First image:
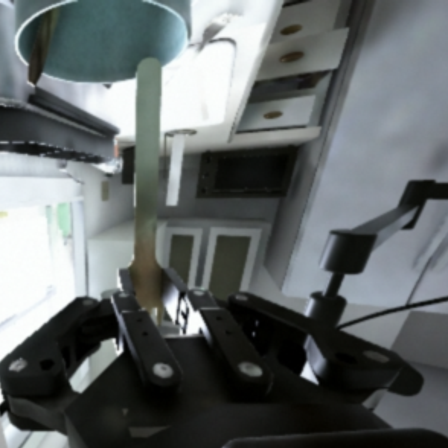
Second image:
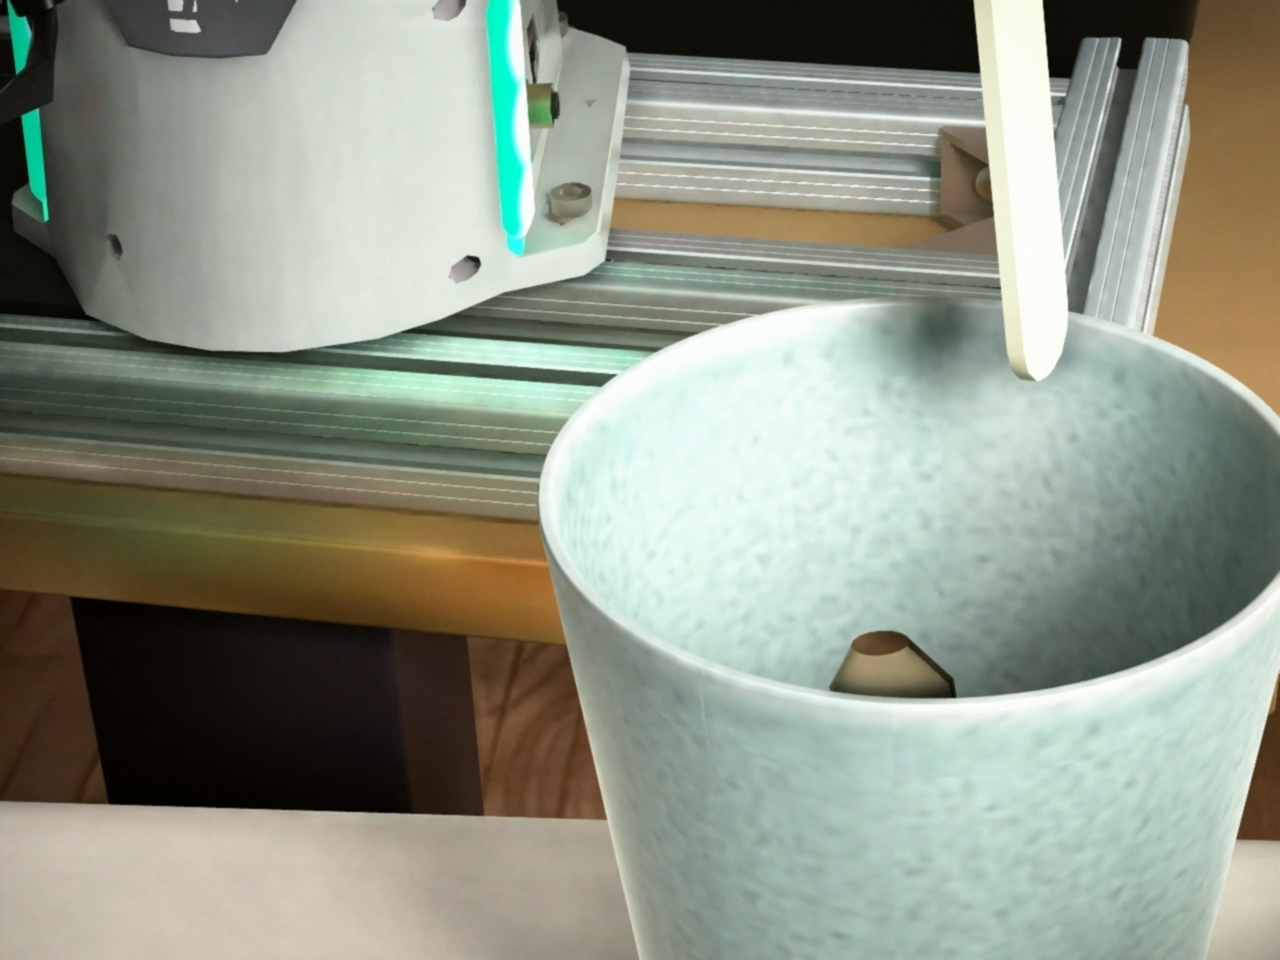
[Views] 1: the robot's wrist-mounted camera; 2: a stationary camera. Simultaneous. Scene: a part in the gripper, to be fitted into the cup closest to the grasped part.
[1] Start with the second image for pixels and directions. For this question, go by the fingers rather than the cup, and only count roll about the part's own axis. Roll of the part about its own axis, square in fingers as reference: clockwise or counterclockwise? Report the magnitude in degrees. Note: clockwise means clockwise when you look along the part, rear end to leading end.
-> counterclockwise, 1°
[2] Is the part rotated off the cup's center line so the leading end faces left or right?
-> right
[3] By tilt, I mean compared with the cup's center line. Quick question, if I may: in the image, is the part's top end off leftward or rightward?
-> It is off 6° leftward.
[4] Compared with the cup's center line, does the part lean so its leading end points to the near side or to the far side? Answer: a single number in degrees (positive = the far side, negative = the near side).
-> -3
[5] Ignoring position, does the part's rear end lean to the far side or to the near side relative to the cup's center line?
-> far side
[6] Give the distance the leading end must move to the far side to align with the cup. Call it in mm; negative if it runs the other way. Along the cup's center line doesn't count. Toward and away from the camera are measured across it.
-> -22
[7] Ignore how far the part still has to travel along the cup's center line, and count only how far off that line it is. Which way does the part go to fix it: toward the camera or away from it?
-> Toward the camera, 22 mm.
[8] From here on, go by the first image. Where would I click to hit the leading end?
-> (149, 58)
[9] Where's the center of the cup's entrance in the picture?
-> (101, 52)
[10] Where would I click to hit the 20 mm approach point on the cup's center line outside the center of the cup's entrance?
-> (102, 98)
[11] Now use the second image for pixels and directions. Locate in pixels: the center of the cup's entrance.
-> (922, 478)
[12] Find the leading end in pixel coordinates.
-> (1041, 372)
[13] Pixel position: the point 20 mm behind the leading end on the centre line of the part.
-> (1028, 220)
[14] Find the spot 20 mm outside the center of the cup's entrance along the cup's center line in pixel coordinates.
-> (923, 326)
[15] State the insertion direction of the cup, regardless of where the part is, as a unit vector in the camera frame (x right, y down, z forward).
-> [0.04, 0.85, 0.52]
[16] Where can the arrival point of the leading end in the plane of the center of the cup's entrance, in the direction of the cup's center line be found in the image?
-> (1041, 384)
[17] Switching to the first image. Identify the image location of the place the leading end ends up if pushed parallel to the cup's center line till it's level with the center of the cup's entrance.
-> (149, 54)
